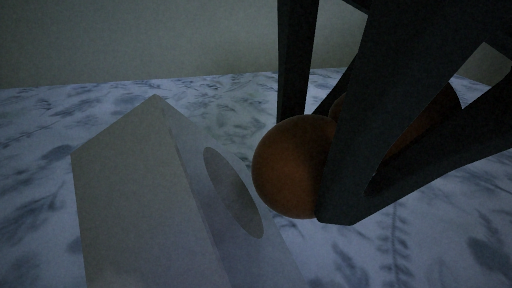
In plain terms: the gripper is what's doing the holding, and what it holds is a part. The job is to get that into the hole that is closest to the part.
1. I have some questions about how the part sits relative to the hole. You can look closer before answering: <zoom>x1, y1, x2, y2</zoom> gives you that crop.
<zoom>170, 98, 360, 288</zoom>
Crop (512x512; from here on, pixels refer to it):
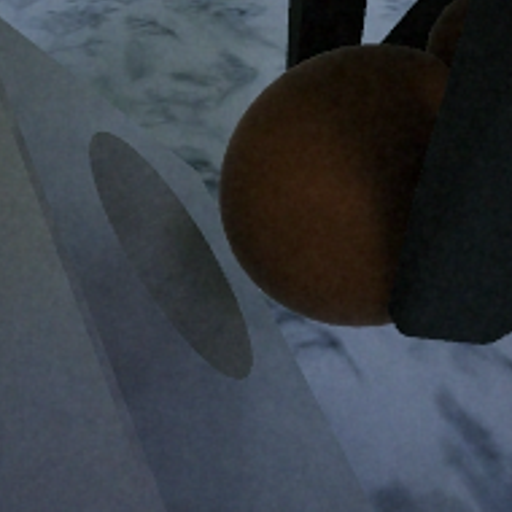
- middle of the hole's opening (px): [175, 249]
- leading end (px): [236, 255]
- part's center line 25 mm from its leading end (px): [400, 162]
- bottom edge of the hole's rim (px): [250, 372]
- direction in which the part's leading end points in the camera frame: [-0.86, 0.50, 0.08]
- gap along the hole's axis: 0.56 cm
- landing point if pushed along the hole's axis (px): [201, 277]
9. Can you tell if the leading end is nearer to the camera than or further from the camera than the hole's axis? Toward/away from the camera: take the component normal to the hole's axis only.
further
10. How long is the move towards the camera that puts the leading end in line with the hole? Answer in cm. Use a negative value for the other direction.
0.39
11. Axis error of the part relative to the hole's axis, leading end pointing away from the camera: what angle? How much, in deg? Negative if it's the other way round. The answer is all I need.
-2
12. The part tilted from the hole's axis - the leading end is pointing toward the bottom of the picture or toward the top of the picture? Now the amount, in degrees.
up, 3 deg
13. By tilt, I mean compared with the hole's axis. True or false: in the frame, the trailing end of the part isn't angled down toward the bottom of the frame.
False
